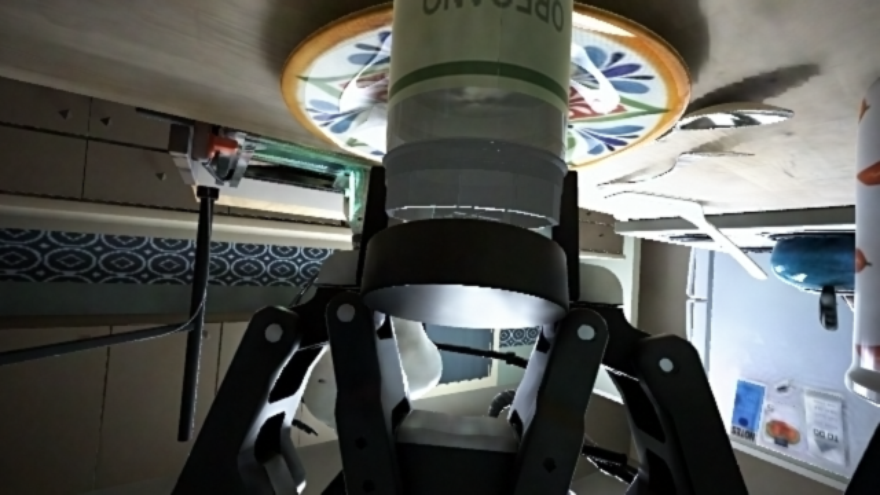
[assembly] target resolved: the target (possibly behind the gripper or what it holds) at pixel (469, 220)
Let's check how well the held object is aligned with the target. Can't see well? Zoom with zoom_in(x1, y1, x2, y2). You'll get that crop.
zoom_in(250, 80, 580, 410)
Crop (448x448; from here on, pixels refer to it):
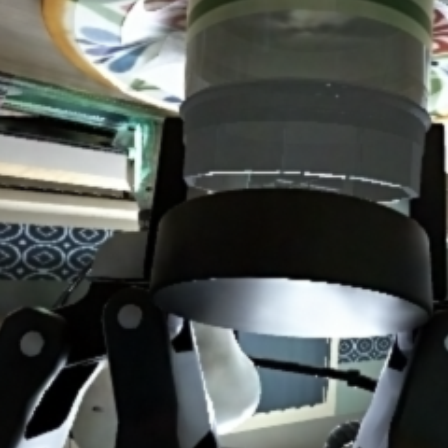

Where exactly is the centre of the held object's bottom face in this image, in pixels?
[290, 244]

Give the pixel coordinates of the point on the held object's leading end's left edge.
[162, 236]

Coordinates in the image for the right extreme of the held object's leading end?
[424, 253]

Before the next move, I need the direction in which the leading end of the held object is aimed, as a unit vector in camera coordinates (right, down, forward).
[0.09, -0.92, 0.37]

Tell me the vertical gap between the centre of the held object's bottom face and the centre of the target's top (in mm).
10 mm

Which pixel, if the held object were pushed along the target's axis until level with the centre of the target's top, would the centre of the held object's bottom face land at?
[294, 191]

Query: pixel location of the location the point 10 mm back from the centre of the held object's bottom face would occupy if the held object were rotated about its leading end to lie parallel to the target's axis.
[287, 296]

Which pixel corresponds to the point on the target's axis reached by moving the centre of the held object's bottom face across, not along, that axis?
[294, 245]

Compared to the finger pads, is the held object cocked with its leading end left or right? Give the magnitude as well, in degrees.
left, 0.1°

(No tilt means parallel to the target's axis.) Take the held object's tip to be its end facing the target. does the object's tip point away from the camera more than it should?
yes

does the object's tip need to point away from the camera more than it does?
no

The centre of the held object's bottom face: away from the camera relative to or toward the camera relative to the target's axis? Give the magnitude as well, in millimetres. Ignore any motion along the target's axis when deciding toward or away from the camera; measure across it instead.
Can't tell exactly from this view: somewhere between 10 mm toward and 2 mm away. I'd look again from closer, or from another side.
